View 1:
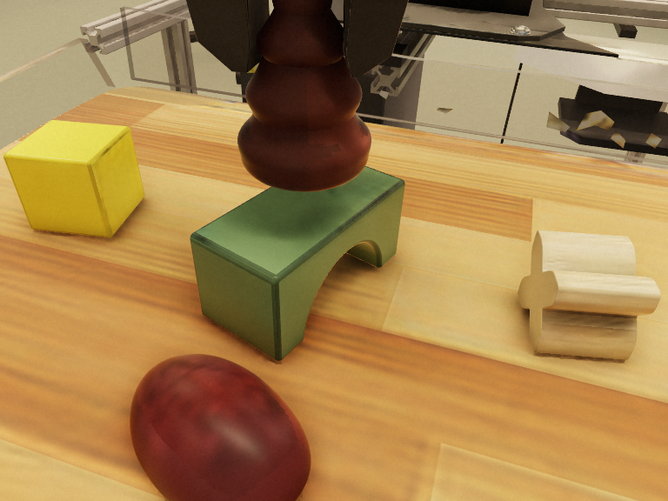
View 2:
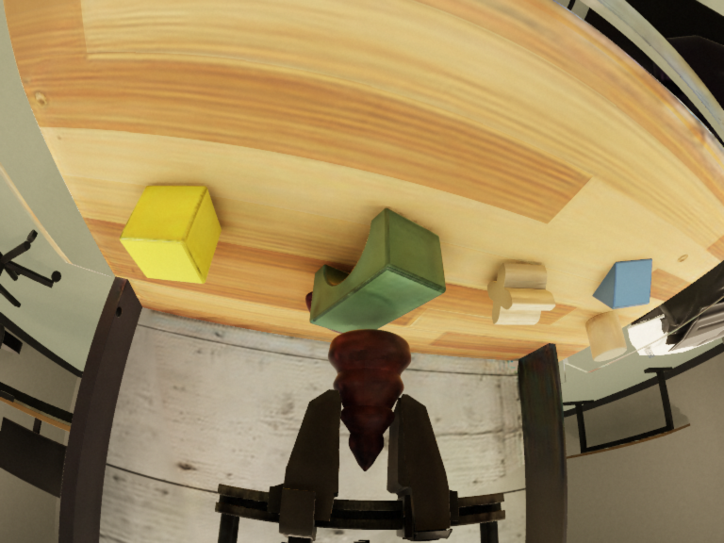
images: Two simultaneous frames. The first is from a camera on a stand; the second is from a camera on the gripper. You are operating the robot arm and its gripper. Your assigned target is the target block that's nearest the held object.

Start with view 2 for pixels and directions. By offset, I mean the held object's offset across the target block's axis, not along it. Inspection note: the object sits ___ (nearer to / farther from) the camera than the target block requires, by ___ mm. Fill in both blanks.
Farther from, 2.2 mm
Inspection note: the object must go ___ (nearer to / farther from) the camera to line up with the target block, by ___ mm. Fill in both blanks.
Nearer to, 2.2 mm
